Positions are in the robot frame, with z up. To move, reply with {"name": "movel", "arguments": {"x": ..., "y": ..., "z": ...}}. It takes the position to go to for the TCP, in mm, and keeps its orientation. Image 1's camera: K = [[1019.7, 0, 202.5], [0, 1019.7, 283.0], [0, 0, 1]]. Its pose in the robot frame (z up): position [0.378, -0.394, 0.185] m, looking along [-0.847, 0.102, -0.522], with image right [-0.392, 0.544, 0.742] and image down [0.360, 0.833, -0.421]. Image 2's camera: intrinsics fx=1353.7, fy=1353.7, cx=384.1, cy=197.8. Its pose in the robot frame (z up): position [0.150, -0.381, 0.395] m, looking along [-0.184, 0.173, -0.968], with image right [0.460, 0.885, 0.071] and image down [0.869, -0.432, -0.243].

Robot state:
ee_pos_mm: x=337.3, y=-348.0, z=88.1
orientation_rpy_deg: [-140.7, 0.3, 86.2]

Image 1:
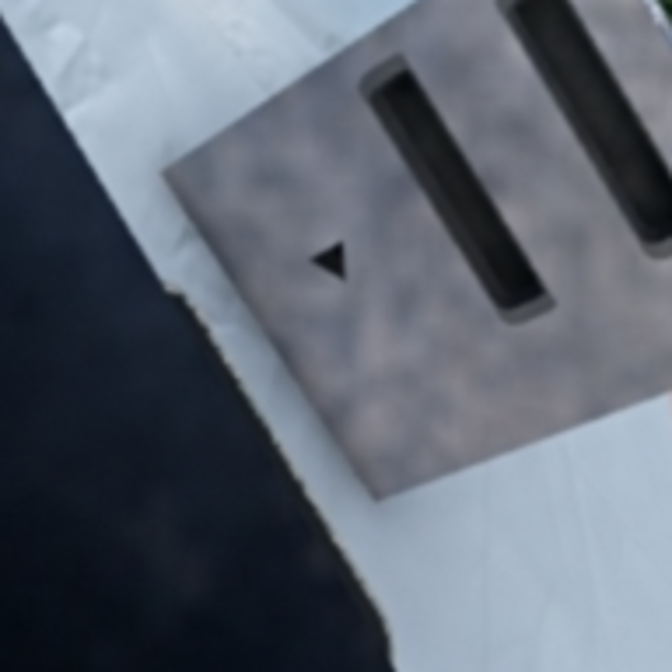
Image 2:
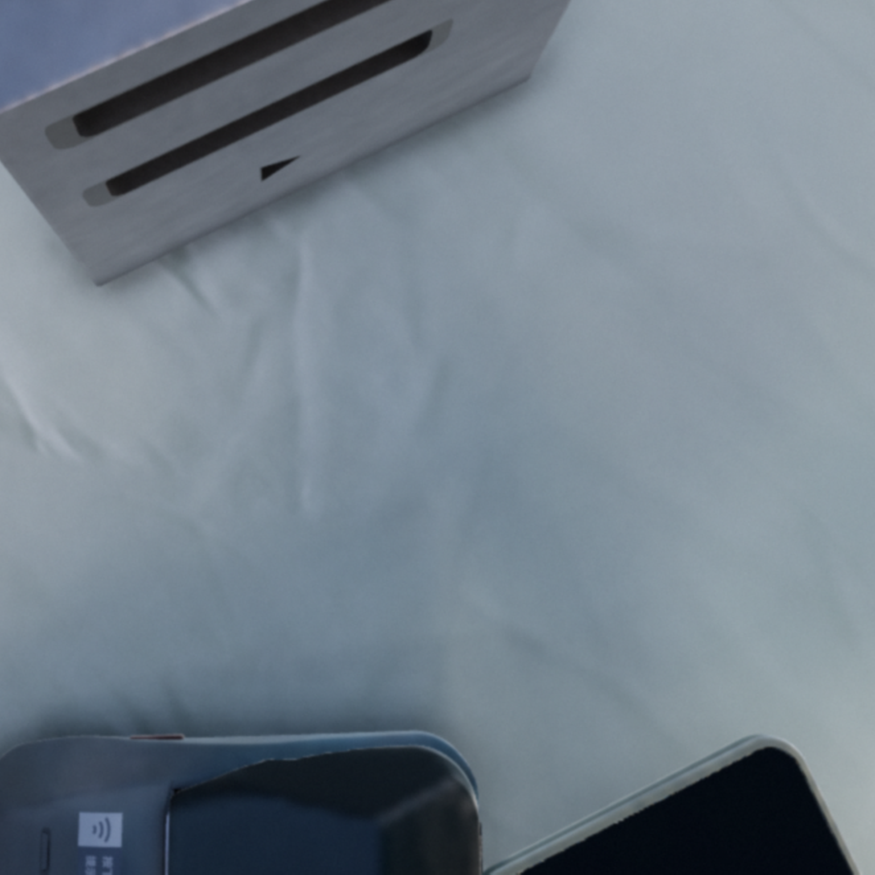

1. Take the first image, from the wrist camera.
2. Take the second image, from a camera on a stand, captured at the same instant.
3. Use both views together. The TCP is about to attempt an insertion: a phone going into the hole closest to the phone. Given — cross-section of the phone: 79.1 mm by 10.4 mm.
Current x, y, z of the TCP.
x=337.3, y=-348.0, z=88.1

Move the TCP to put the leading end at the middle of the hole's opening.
{"name": "movel", "arguments": {"x": 166.7, "y": -346.8, "z": 89.2}}
